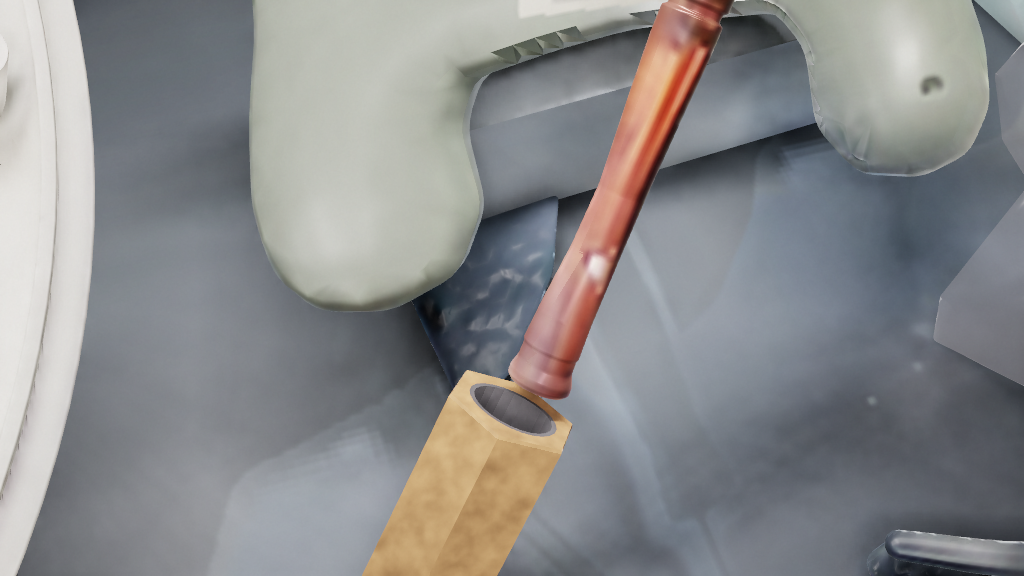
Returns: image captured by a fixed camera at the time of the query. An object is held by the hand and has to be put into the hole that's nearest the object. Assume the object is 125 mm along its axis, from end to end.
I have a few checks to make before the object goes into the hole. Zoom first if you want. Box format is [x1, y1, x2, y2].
[400, 170, 710, 480]
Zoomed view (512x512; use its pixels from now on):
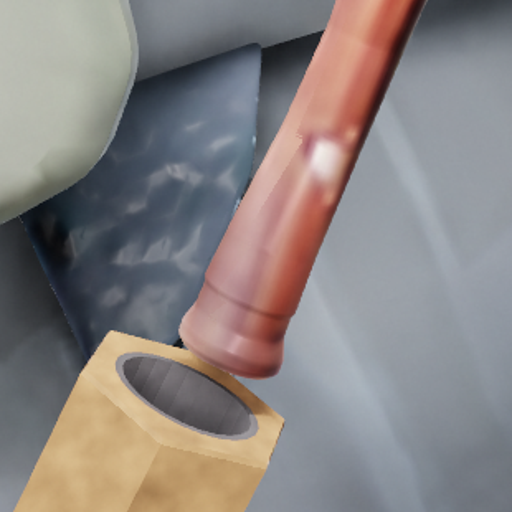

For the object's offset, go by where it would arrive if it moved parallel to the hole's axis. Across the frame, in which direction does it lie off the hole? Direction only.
right

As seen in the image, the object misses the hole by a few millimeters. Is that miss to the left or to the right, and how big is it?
To the right, 2 mm

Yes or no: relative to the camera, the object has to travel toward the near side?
Yes

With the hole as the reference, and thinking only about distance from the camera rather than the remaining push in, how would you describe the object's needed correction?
Closer to the camera

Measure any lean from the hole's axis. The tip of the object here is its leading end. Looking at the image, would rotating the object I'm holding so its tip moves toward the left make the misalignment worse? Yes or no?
No

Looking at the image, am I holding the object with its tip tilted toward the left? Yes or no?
No

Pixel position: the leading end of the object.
(224, 360)

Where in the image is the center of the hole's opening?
(187, 395)

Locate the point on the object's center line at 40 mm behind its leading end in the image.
(365, 20)

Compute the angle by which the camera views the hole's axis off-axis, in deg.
66 degrees

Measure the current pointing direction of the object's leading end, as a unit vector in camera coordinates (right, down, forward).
[-0.35, 0.88, 0.32]

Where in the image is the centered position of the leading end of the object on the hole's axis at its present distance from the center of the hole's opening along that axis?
(201, 366)

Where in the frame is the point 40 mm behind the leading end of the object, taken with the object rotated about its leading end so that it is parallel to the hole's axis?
(391, 32)

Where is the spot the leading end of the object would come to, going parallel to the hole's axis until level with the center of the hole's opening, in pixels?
(210, 388)
